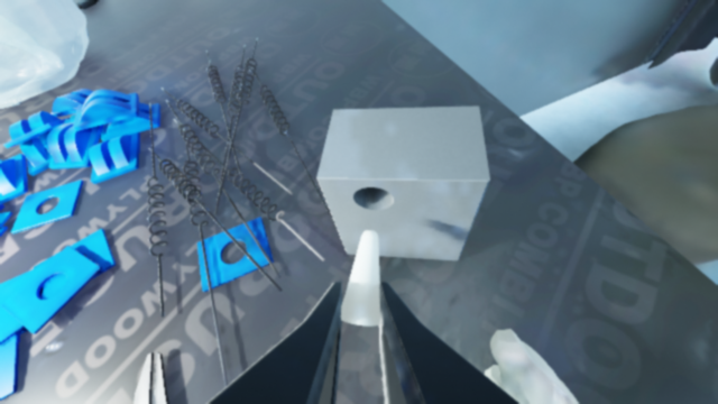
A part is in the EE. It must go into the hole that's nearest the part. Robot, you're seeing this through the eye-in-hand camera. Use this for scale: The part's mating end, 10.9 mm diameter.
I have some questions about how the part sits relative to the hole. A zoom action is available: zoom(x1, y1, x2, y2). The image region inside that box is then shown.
zoom(260, 160, 440, 340)
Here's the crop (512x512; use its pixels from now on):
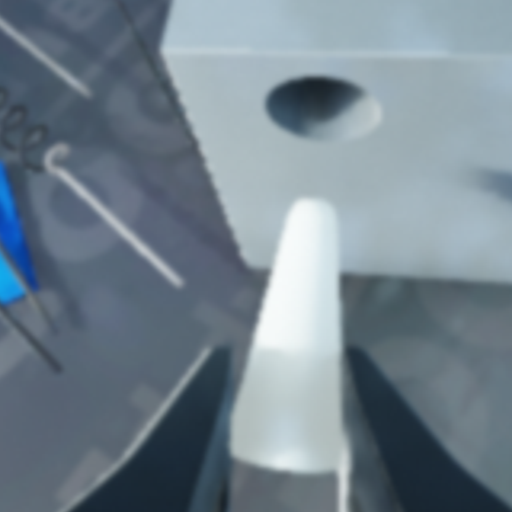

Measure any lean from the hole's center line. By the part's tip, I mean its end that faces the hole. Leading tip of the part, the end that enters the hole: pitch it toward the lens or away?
Away

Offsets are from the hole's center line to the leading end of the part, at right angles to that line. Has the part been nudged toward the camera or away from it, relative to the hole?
Away from it
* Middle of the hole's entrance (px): (322,110)
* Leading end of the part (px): (315,199)
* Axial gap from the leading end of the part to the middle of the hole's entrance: 12.7 mm
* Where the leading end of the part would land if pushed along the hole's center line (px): (323,120)
